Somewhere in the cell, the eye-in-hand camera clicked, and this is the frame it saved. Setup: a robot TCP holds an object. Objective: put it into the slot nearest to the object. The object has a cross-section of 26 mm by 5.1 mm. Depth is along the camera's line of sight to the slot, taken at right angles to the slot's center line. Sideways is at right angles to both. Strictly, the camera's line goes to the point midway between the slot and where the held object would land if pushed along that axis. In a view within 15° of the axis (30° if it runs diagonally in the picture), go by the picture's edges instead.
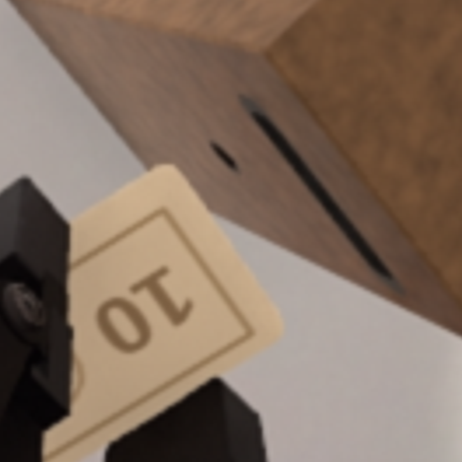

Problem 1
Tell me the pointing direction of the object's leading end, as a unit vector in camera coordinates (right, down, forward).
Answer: [0.83, -0.54, -0.11]

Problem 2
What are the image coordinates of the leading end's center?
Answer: (232, 246)

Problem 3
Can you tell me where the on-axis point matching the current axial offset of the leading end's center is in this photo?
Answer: (250, 267)

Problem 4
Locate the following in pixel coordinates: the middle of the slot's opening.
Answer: (323, 197)

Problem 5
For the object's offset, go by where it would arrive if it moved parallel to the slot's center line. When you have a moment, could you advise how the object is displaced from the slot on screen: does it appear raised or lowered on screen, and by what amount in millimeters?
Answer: Raised, 3.2 mm

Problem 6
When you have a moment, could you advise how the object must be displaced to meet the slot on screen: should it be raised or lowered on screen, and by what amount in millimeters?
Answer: Lowered, 3.2 mm

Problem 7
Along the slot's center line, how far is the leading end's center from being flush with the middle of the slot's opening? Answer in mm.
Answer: 11.9 mm

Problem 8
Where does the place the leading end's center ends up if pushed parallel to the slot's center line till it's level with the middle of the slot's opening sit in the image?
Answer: (304, 176)

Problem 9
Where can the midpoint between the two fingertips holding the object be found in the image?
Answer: (87, 325)

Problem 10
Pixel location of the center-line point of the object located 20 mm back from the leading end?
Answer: (87, 335)

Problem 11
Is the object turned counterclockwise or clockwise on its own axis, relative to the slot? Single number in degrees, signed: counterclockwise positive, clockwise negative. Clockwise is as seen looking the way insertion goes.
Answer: -2

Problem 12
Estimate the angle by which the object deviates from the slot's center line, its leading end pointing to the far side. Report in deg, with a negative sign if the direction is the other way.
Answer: -16

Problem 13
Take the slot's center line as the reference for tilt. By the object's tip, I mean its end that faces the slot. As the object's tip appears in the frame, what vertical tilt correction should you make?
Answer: Tip tilted up

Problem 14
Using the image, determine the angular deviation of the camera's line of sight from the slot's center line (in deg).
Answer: 77°
